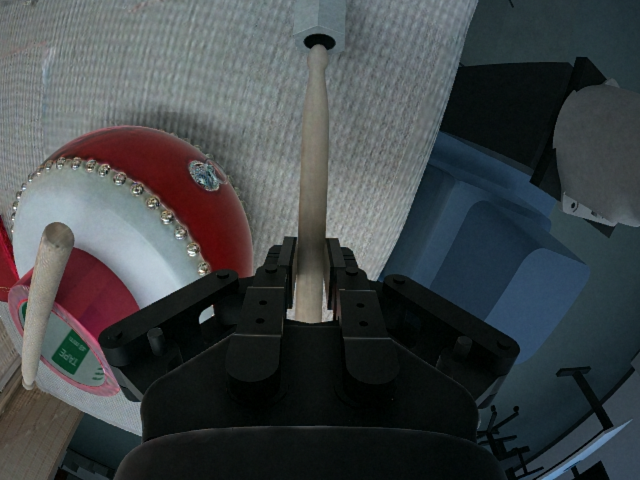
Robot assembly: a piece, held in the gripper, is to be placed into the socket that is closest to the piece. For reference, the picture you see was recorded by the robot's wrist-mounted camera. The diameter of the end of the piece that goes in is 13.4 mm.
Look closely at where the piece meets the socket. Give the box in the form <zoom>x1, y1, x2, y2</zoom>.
<zoom>270, 10, 380, 120</zoom>
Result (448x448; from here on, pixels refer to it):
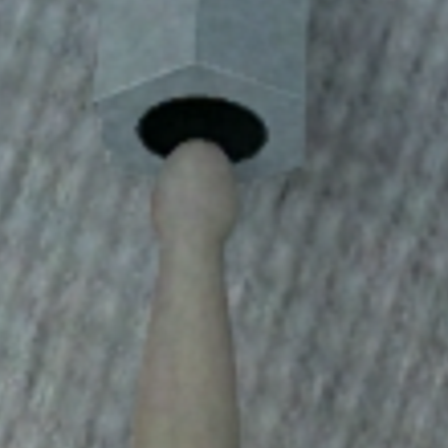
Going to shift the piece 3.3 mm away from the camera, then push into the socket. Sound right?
Yes. It's already straight, so go ahead.
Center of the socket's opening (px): [202, 132]
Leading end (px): [199, 146]
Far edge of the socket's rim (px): [199, 165]
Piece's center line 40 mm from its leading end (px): [189, 369]
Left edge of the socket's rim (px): [140, 130]
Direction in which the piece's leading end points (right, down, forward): [0.03, -1.00, -0.05]
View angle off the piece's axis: 55.2°
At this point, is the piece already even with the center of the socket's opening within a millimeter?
No
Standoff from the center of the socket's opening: 5.2 mm
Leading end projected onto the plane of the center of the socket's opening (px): [200, 121]
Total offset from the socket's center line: 3.3 mm
